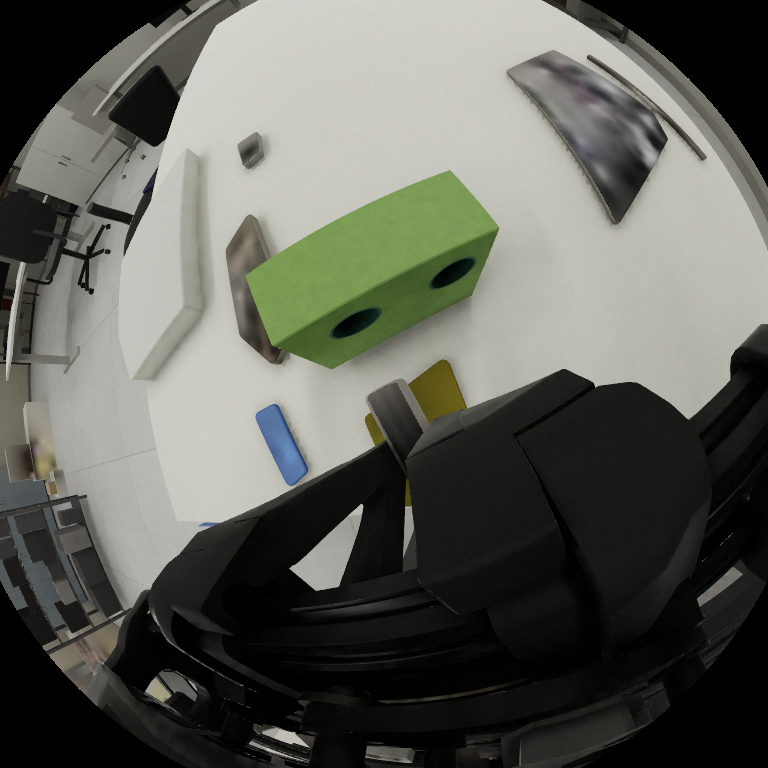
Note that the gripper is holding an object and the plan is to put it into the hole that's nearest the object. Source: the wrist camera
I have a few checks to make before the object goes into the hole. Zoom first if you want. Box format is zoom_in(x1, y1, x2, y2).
zoom_in(290, 290, 520, 520)
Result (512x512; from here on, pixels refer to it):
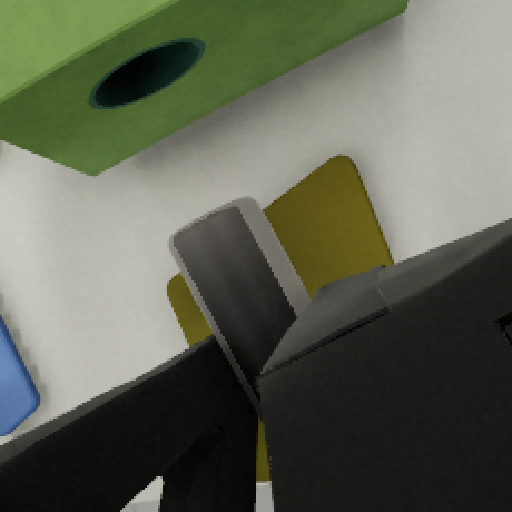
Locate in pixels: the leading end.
[207, 215]
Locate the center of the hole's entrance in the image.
[147, 75]
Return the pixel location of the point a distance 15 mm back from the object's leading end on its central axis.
[252, 299]
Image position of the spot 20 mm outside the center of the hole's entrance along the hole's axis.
[197, 170]
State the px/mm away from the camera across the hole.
1.8
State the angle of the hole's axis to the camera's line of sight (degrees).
70
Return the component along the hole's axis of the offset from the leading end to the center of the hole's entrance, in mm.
29
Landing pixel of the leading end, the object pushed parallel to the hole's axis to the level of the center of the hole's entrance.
[127, 61]
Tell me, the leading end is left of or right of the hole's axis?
Left
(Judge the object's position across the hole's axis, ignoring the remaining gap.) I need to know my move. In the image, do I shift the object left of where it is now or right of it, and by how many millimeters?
Right of it, 2 mm
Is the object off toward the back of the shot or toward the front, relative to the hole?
Toward the front
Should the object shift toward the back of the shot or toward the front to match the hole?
Toward the back
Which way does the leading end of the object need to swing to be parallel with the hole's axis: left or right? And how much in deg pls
1° right
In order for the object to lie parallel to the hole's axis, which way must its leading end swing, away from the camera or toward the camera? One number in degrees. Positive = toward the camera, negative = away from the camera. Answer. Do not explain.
-2
